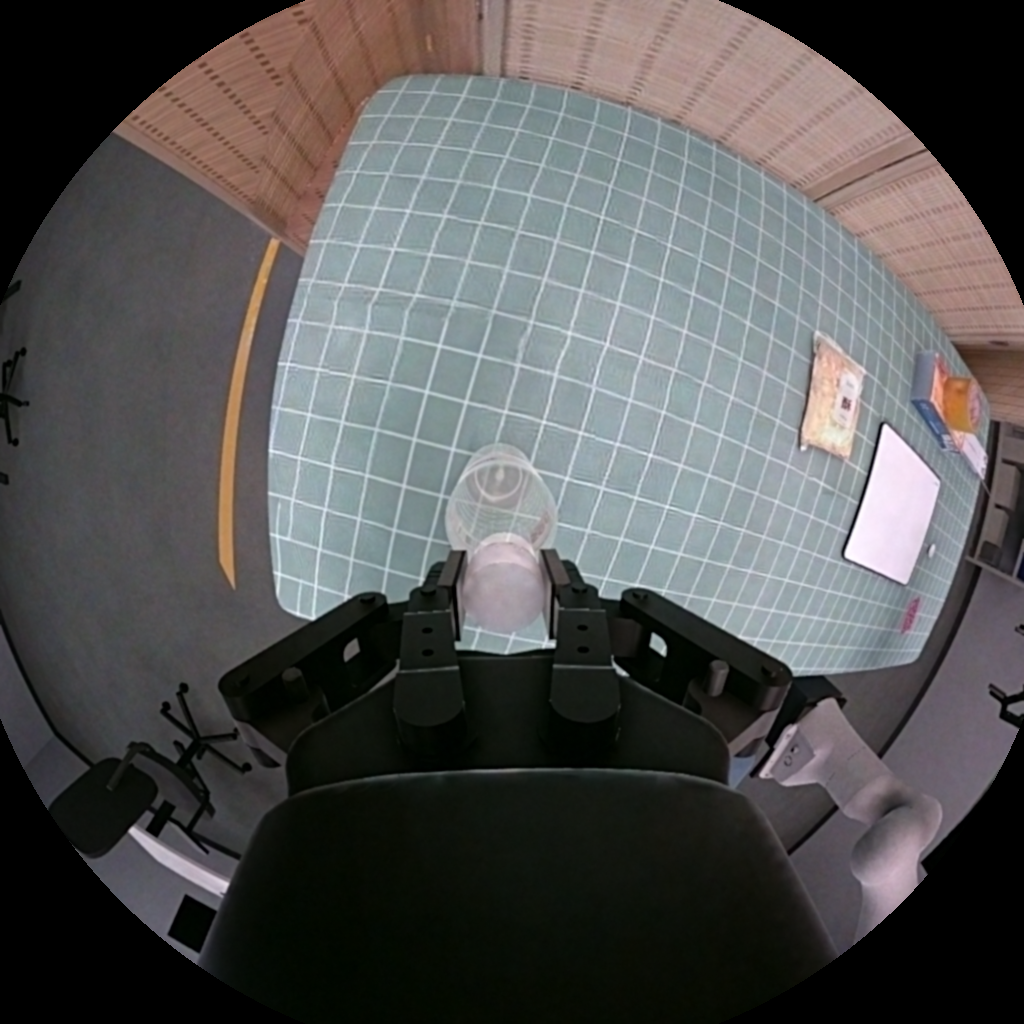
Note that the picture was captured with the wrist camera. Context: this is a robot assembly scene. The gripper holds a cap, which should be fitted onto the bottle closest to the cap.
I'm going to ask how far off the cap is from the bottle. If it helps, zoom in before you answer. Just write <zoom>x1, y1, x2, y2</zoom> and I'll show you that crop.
<zoom>450, 510, 580, 640</zoom>
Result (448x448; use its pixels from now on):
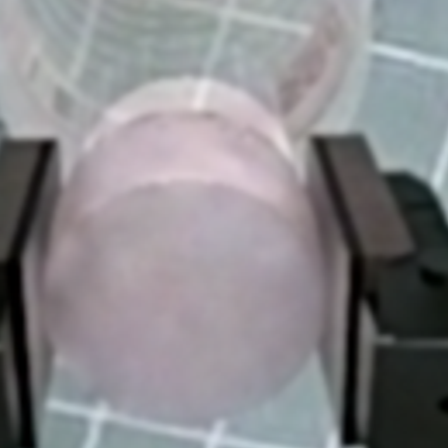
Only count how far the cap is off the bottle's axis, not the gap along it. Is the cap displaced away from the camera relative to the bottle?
Yes
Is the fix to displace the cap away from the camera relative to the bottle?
No
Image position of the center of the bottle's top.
(187, 178)
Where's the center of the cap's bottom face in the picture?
(183, 227)
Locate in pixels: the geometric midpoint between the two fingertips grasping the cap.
(184, 231)
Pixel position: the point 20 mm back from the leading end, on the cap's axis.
(185, 305)
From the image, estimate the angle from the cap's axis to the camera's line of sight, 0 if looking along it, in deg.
24.8°
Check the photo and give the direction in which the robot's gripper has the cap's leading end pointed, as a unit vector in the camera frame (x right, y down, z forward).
[-0.03, -0.26, 0.96]
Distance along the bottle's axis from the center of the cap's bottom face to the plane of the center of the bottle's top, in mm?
4 mm
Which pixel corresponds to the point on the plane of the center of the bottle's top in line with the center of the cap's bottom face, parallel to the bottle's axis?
(182, 215)
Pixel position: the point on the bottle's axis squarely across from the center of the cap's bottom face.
(187, 190)
